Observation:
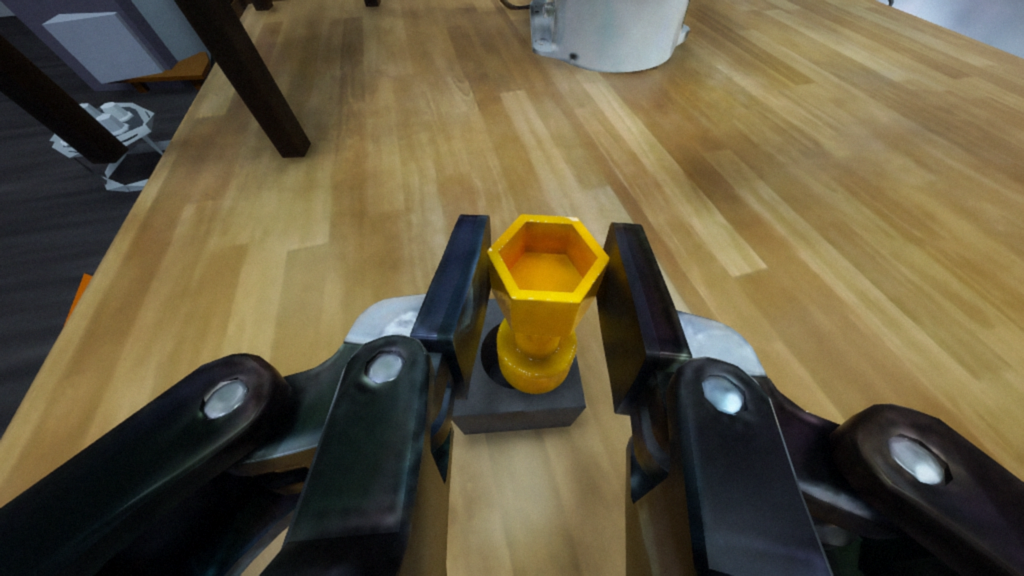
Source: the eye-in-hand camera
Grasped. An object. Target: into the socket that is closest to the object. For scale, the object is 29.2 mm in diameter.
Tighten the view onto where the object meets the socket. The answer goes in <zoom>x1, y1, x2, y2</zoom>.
<zoom>370, 200, 640, 470</zoom>
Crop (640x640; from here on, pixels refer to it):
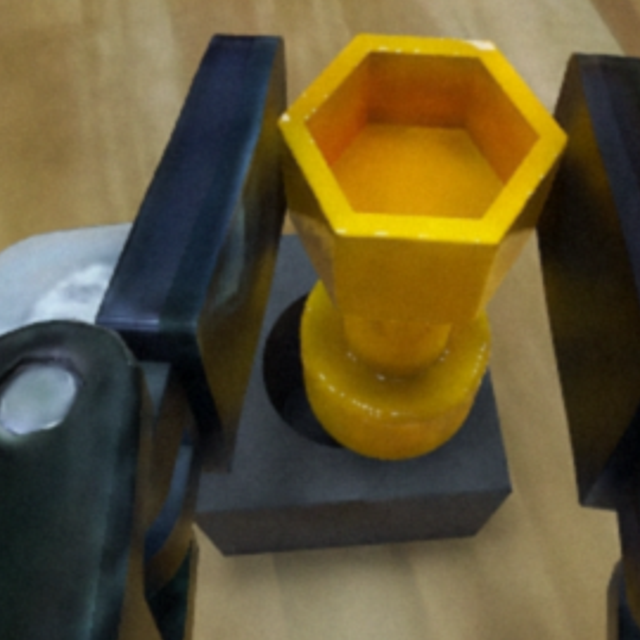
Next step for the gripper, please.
Shift the object 0.0072 m to the left and 0.0021 m further from the camera. Then guide it straight in.
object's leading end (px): (389, 375)
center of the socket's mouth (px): (348, 360)
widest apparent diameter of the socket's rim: 173 px
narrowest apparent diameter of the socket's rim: 164 px
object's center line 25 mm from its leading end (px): (397, 312)
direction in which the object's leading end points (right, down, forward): [0.01, 0.55, 0.84]
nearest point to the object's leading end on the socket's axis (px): (348, 360)
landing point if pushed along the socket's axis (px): (389, 376)
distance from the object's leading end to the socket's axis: 0.0075 m
